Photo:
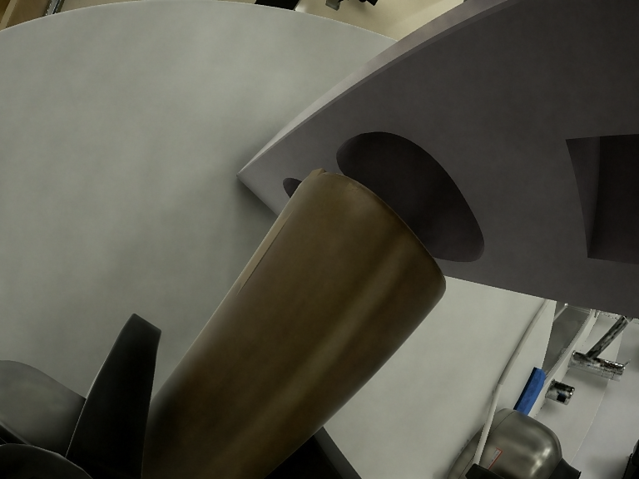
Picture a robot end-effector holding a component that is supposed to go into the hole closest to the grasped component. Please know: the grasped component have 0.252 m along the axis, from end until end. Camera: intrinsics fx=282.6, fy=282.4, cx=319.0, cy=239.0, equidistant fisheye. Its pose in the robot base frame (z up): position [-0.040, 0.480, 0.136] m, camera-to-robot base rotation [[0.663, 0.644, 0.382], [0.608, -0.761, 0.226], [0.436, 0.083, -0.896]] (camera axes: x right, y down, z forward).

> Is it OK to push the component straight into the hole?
No. Tilt the component's tail end 5 degrees closer to the camera, pivoting on its leading end. Shift the component 2 mm right. Then push it straight in.
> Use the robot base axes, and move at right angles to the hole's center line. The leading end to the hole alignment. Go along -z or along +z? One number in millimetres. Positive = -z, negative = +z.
-1
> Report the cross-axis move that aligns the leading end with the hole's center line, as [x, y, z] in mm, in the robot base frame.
[1.6, 0.0, 0.9]
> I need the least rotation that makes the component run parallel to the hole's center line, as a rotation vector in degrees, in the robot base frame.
[-5, 0, -1]
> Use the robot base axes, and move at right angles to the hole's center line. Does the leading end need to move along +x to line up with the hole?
yes
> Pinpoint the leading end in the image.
[380, 231]
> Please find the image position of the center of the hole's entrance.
[409, 206]
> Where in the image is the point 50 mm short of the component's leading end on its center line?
[218, 424]
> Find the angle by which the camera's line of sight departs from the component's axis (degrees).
73 degrees
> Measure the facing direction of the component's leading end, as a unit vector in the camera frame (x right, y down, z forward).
[0.63, -0.77, 0.14]
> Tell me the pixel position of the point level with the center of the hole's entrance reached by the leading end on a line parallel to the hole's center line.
[401, 200]
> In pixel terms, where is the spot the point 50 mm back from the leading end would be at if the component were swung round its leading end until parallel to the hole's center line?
[216, 437]
